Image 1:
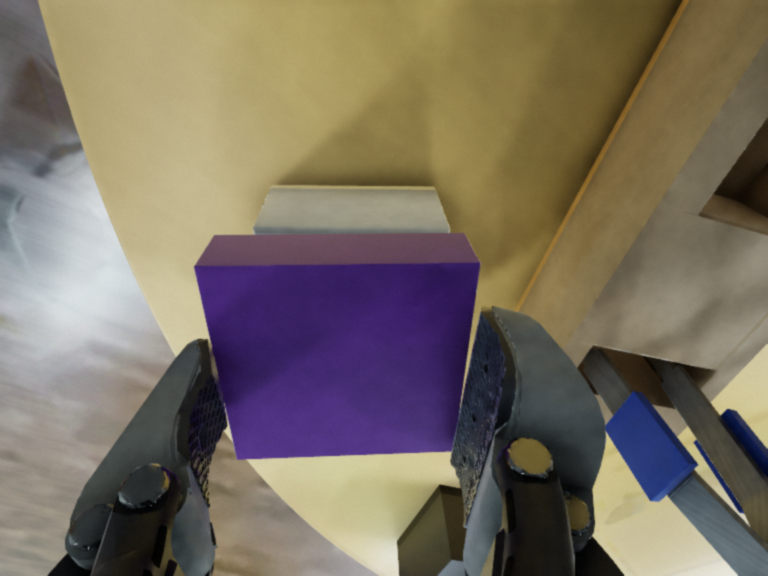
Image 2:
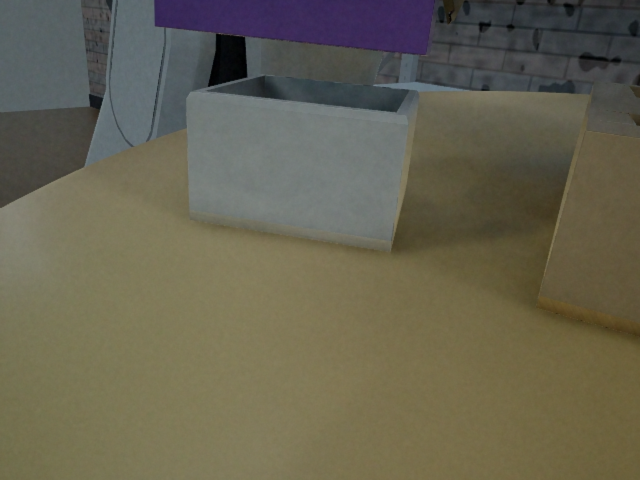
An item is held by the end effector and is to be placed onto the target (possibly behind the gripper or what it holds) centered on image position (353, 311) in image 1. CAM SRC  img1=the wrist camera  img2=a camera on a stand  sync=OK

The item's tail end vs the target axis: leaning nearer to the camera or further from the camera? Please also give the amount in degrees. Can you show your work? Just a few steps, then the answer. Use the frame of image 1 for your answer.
If it were straight, the item would be seen about 39° from end-on
It's seen about 37° from end-on
Its tail end leans 39 - 37 = 2° nearer to the camera, so its leading end points further from the camera
=> Nearer, 2°
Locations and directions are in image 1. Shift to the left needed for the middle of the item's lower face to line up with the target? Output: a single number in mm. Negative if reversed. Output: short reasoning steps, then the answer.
Leading end at (344,334), target at (353,311)
Gap along the axis ≈ 12.9 mm
Pushed straight on, it lands at (345,309)
Its miss has a component of 7.8 px to the left
Scale that way ≈ 3.09 px/mm
Offset = 7.8 / 3.09 = 2.5 mm
=> -2.5
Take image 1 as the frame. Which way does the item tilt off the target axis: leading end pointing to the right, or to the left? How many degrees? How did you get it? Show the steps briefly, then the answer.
Leading end at (344,334)
10 mm back along its center line: (344,355)
If it were straight, that would be at (343,357)
The difference has a component of 0.4 px to the right
At about 3.56 px/mm, that's 0.4 / 3.56 = 0.1 mm
Its tail end leans asin(0.1 / 10) = 1° that way, so its leading end points to the left
=> Left, 1°
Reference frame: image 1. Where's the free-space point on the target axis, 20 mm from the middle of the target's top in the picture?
(352,352)
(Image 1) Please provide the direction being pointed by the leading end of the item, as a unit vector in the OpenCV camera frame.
[-0.06, -0.51, 0.86]
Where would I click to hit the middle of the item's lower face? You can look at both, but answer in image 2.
(314,44)
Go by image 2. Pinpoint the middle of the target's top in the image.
(319,90)
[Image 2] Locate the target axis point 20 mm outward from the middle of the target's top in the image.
(324,18)
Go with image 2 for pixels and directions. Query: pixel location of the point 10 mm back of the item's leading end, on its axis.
(318,6)
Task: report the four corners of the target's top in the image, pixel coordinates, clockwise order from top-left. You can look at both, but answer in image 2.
(186,91), (259,73), (419,90), (409,116)
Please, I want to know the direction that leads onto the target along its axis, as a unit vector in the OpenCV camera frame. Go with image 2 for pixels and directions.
[-0.08, 0.92, 0.40]
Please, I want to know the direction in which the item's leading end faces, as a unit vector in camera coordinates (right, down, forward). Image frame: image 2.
[-0.10, 0.93, 0.35]
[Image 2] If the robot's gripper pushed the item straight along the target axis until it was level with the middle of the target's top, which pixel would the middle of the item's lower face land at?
(311,89)
